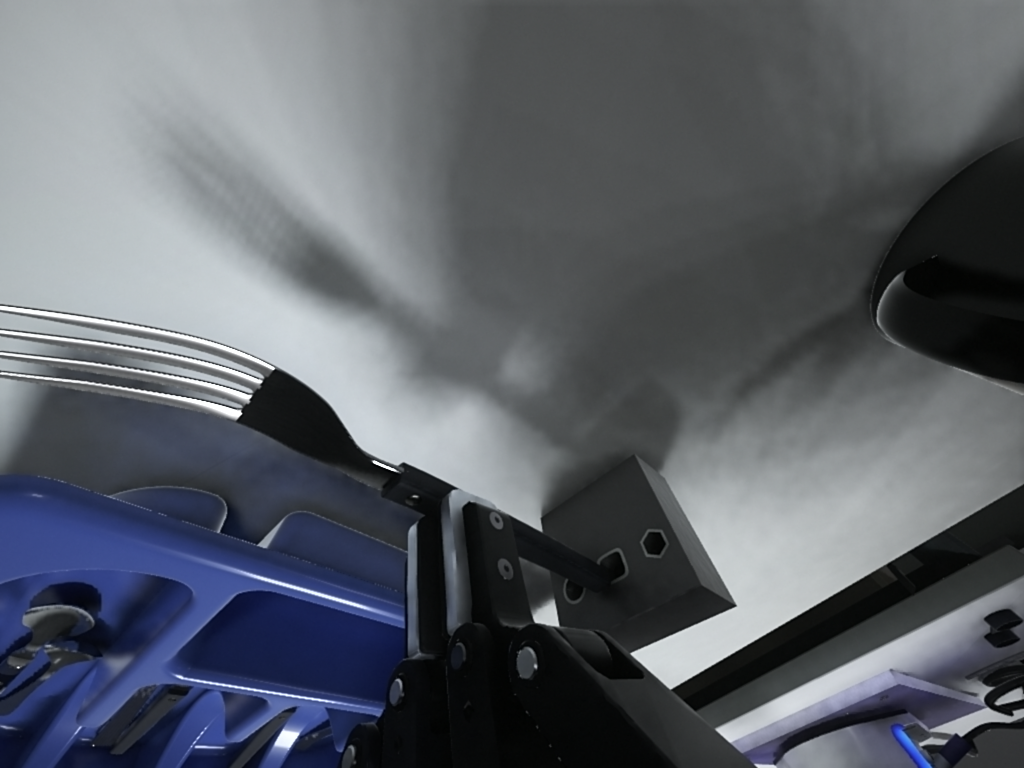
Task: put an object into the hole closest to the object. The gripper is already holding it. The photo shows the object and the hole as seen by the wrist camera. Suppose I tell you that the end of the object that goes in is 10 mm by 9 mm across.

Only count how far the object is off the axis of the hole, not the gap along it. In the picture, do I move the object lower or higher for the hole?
Move it higher in the picture.
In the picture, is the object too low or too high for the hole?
It's too low in the picture.
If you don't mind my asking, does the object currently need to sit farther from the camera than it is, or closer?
closer
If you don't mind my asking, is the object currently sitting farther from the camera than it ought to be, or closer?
farther
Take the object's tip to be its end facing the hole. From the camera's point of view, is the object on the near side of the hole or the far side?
The far side.
